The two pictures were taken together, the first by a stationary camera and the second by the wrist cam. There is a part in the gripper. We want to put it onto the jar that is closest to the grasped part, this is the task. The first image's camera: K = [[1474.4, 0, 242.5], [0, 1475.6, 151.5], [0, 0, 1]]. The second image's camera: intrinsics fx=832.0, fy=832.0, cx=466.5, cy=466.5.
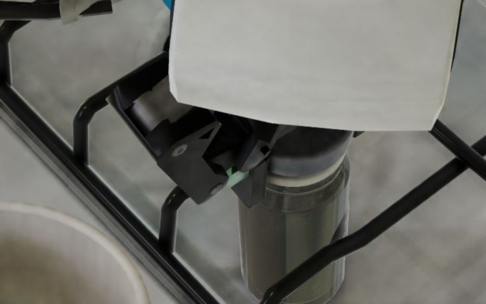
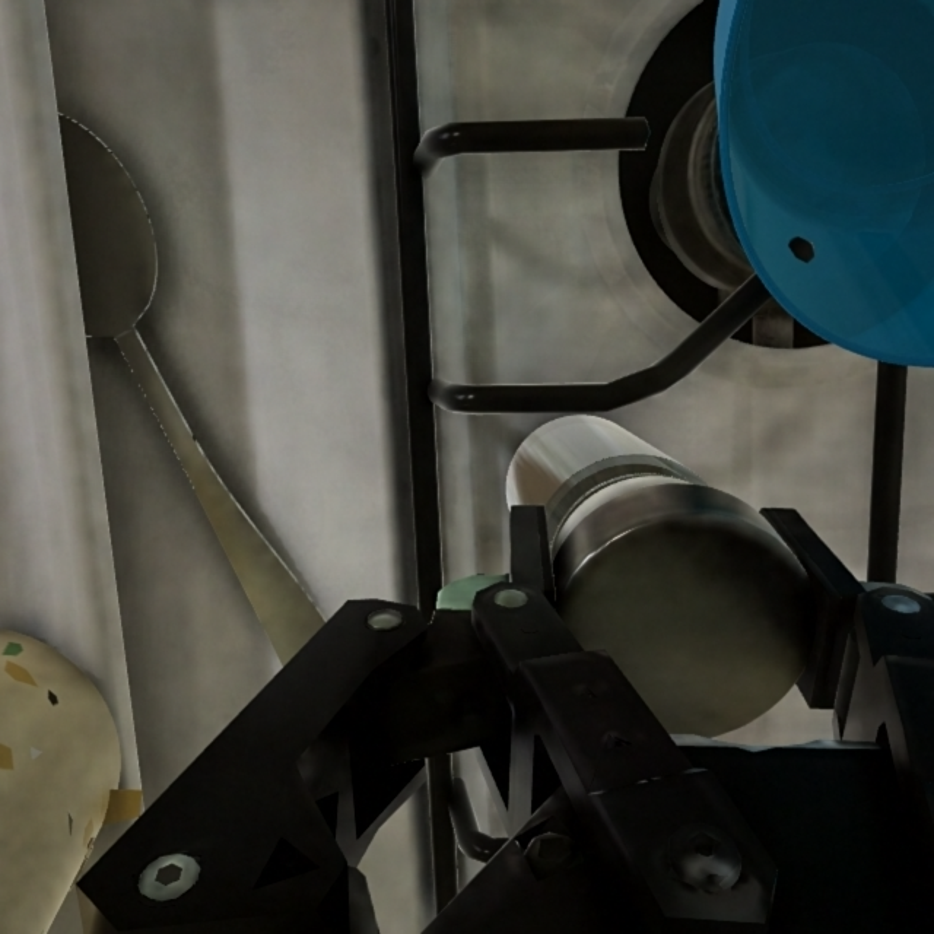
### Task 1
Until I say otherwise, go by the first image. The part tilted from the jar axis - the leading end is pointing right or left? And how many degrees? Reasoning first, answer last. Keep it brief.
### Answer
Leading end at (293, 122)
10 mm back along its center line: (295, 109)
If it were straight, that would be at (293, 105)
The difference has a component of 2.1 px right
At about 2.84 px/mm, that's 2.1 / 2.84 = 0.7 mm
Its tail end leans asin(0.7 / 10) = 4° that way, so its leading end points left
=> 4° left

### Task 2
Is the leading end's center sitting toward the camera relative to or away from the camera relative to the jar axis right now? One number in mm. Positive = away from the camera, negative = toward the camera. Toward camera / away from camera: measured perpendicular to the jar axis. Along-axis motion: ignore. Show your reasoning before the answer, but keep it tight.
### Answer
The first image: leading end at (293, 122), jar at (292, 134)
The second image: leading end at (666, 594), jar at (655, 584)
Let g be the gap along the axis, d the offset away from the first image's camera, and s the offset to the right in the first image
s ≈ 0.2 mm
In the first image it looks 4.0 mm out along the axis: 0.6 g + 0.8 d = 4.0
In the second image it looks 0.4 mm across the axis (right is positive): 0.97 d + 0.23 s = 0.4
Solving: g = 6.2 mm, d = 0.4 mm
=> 0.4

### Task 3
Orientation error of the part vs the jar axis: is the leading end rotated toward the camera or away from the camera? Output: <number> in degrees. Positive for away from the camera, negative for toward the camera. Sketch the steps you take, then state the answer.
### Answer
If it were straight, the part would be seen about 37° from end-on
It's seen about 28° from end-on
Its tail end leans 37 - 28 = 9° toward the camera, so its leading end points away from the camera
=> 9
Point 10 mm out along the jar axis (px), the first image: (292, 117)
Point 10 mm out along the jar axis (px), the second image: (670, 602)
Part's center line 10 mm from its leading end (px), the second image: (678, 623)
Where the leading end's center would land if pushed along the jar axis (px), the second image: (657, 583)
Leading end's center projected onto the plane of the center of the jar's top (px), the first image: (293, 133)
